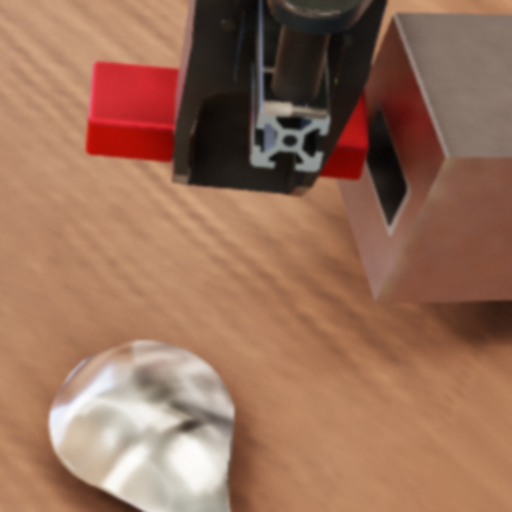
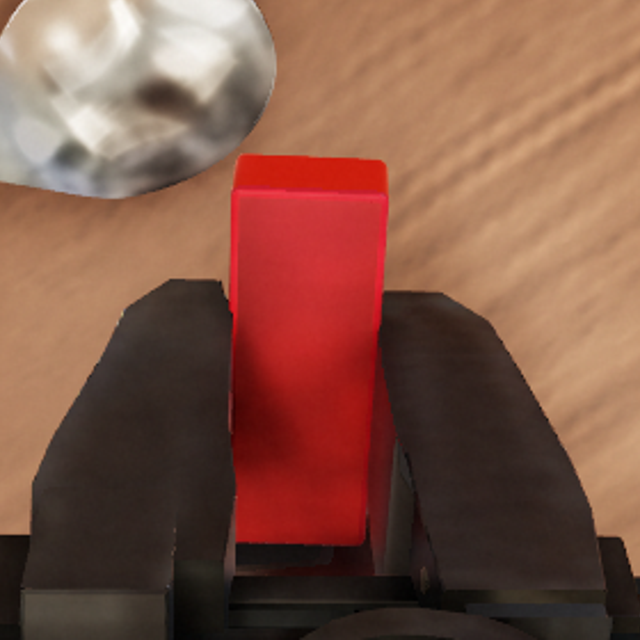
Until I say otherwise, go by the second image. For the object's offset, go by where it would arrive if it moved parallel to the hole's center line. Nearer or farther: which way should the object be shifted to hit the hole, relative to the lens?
Farther
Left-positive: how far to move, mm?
6 mm
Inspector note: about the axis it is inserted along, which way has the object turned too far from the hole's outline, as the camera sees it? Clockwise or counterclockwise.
counterclockwise
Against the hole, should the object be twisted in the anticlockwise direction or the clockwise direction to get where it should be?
clockwise
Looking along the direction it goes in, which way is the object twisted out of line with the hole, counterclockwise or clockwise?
It's twisted 4° counterclockwise out of line.
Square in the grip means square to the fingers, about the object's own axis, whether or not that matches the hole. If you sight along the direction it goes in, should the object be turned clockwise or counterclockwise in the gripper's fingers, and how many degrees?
Counterclockwise, 2 degrees
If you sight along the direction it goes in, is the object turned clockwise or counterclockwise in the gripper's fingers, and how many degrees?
Clockwise, 2 degrees
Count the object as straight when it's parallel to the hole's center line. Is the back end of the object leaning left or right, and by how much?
Right, 15°
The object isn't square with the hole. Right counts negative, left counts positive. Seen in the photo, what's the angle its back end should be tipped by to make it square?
15°
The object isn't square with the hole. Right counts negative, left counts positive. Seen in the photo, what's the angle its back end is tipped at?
-15°
